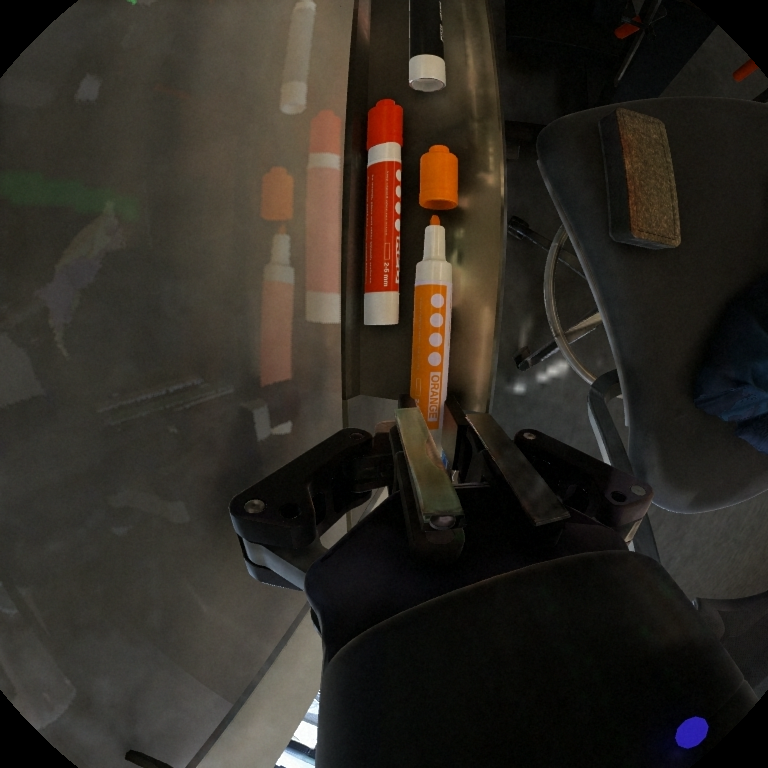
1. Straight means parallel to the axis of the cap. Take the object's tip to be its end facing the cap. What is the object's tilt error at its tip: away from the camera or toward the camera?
The tip is off by 6° away from the camera.
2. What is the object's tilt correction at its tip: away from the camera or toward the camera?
The tip needs 6° toward the camera.
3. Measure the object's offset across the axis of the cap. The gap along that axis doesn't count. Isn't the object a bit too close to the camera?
No
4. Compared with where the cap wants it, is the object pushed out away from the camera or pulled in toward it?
Pushed out
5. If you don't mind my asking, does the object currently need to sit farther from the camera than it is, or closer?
closer
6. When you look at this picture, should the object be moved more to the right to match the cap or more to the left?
right
